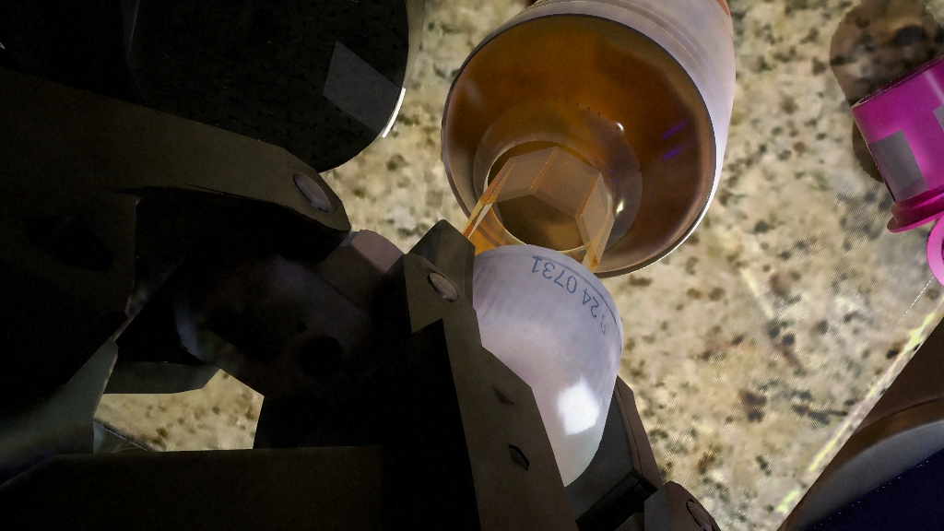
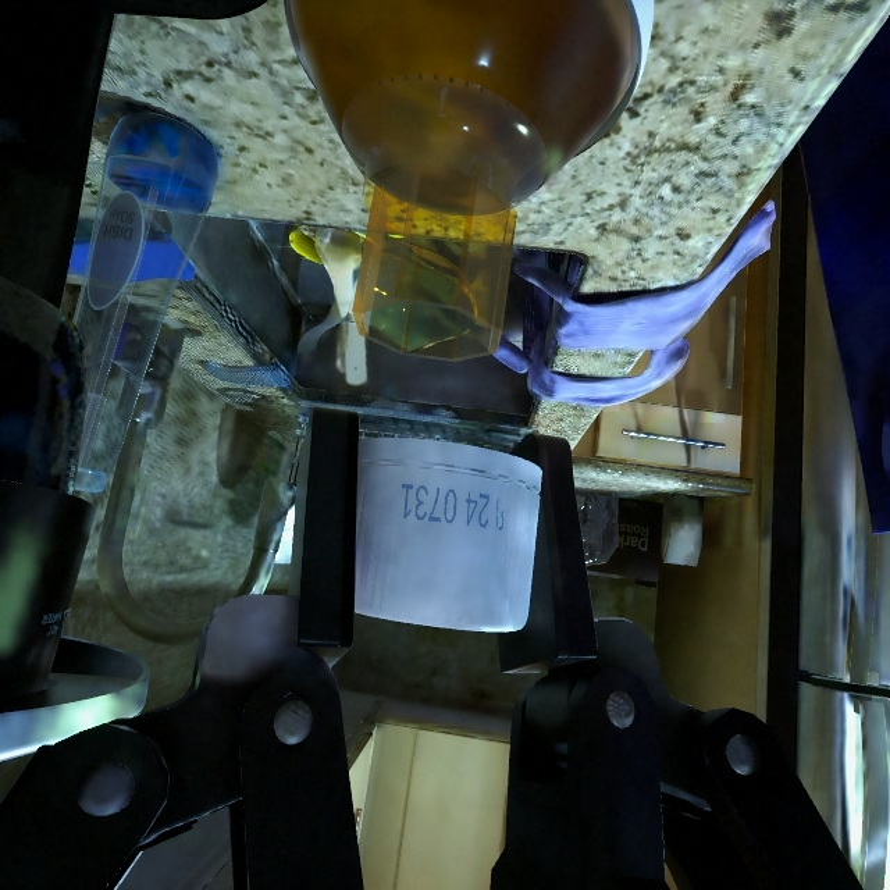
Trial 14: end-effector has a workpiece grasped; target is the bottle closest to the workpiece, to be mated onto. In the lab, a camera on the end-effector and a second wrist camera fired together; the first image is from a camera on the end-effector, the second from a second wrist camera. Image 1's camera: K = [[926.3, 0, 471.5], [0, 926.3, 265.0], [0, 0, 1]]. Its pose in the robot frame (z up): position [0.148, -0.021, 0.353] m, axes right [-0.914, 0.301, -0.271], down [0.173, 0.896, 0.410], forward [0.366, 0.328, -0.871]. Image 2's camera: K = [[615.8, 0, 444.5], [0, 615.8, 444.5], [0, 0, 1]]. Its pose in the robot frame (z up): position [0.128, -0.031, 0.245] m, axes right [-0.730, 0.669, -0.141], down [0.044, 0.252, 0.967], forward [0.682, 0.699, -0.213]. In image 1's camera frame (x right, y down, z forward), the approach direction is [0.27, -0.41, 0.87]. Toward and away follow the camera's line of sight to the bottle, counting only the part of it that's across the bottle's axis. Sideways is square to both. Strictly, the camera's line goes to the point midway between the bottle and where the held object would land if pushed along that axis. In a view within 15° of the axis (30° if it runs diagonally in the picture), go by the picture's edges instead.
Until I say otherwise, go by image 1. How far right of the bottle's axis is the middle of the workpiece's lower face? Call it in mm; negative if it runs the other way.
6.2
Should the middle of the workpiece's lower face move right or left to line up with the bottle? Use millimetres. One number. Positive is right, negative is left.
-6.2
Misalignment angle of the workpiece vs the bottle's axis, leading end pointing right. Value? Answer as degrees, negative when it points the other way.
-0.6
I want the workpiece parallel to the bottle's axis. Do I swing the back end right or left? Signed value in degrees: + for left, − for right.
0.6
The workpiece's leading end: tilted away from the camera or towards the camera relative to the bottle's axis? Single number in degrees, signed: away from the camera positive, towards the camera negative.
-1.1
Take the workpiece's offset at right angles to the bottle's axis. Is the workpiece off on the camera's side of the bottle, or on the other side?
the other side
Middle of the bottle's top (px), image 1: (526, 254)
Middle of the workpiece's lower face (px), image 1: (528, 331)
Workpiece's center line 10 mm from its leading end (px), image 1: (513, 363)
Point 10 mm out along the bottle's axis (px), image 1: (513, 277)
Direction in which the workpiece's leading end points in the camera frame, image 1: [0.27, -0.43, 0.86]
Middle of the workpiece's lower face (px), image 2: (447, 460)
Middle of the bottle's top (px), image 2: (427, 333)
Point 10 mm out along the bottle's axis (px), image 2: (418, 390)
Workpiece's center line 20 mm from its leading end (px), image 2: (430, 586)
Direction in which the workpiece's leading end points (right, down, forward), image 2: [0.13, -0.97, 0.20]
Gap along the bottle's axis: 20.4 mm
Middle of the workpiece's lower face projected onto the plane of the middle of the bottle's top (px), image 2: (464, 342)
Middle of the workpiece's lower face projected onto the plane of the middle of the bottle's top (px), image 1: (552, 277)
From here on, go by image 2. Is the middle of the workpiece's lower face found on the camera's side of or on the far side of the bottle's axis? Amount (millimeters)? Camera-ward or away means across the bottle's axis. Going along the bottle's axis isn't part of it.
Far side, 1.3 mm
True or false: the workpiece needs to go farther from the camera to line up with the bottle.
False
